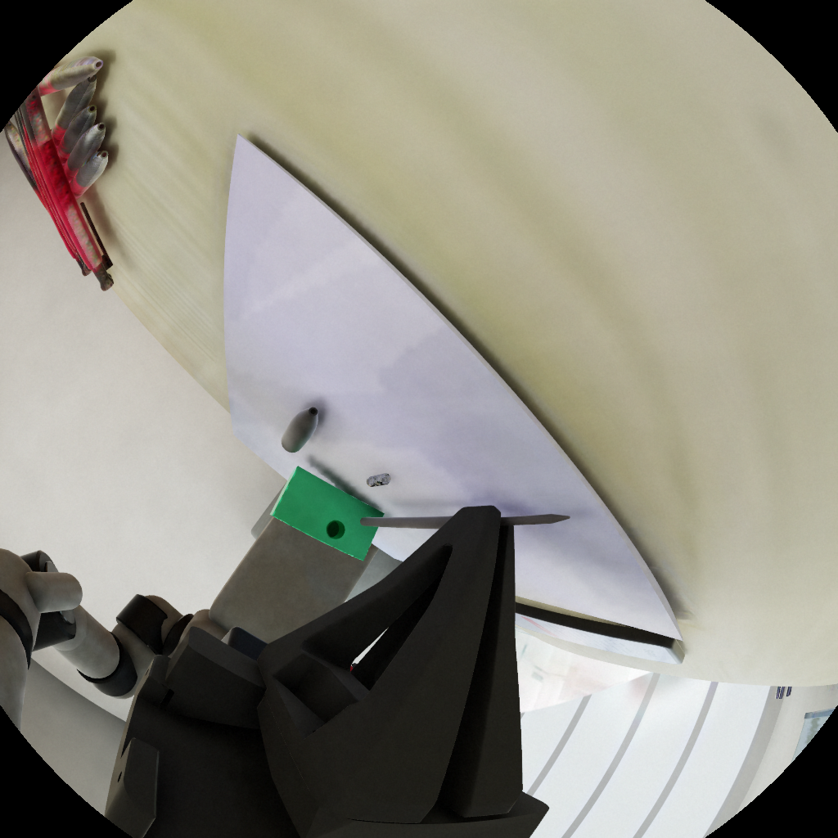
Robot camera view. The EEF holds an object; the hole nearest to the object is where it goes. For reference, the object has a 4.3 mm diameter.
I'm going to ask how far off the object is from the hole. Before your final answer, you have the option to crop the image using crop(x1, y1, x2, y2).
crop(300, 460, 400, 560)
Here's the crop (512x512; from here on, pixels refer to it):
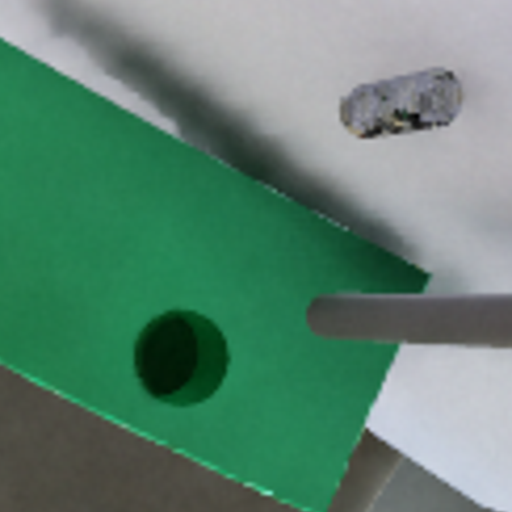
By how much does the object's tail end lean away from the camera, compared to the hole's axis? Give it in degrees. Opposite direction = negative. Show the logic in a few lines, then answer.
Leading end at [327, 315]
30 mm back along its center line: [481, 320]
If it were straight, that would be at [447, 325]
The difference has a component of 33.4 px farther from the camera
At about 11.57 px/mm, that's 33.4 / 11.57 = 2.9 mm
Its tail end leans asin(2.9 / 30) = 6° that way, so its leading end points closer to the camera
So: 6
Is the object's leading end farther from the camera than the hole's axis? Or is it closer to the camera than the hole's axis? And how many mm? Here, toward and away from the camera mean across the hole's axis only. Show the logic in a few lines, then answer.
Leading end at [327, 315], hole at [181, 357]
Gap along the axis ≈ 21.0 mm
Pushed straight in, it lands at [264, 310]
Its miss has a component of 75.2 px farther from the camera
Scale that way ≈ 9.2 px/mm
Offset = 75.2 / 9.2 = 8.2 mm
So: farther, 8.2 mm
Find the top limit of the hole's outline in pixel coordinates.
[188, 309]
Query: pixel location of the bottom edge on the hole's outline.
[175, 406]
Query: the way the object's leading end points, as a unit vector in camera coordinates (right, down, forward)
[-0.55, 0.24, 0.80]
